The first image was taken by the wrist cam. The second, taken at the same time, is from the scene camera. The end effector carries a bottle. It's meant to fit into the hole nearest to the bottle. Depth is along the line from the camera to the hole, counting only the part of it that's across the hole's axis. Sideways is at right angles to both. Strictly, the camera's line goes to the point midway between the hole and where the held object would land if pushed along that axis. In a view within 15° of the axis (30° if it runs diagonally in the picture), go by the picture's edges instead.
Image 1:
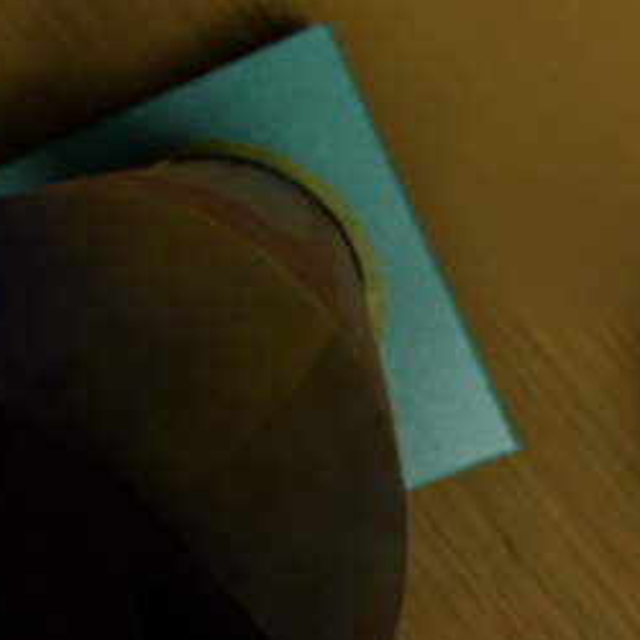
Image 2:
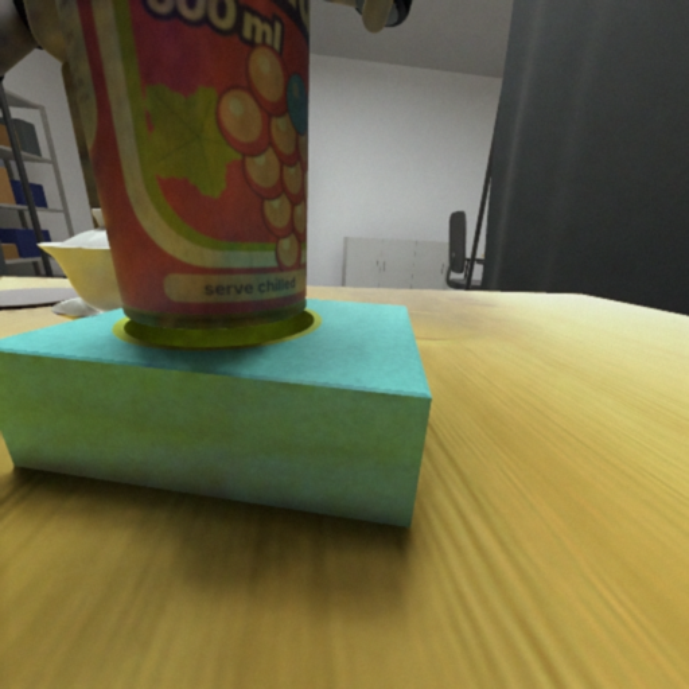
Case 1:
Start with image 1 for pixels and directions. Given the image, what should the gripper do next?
It's lined up and straight, so push it straight in.
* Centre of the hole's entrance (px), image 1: (211, 308)
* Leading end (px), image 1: (212, 307)
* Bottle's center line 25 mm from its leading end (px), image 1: (199, 327)
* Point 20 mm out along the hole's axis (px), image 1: (201, 324)
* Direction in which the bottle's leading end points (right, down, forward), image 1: [0.18, 0.03, 0.98]
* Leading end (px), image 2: (223, 305)
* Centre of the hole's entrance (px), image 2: (228, 317)
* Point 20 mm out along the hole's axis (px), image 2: (224, 266)
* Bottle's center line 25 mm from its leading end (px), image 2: (217, 238)
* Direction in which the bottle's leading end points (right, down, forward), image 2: [-0.05, 0.94, 0.35]
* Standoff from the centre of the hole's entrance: 0.51 cm
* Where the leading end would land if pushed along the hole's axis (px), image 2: (224, 317)
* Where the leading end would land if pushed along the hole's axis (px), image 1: (214, 303)
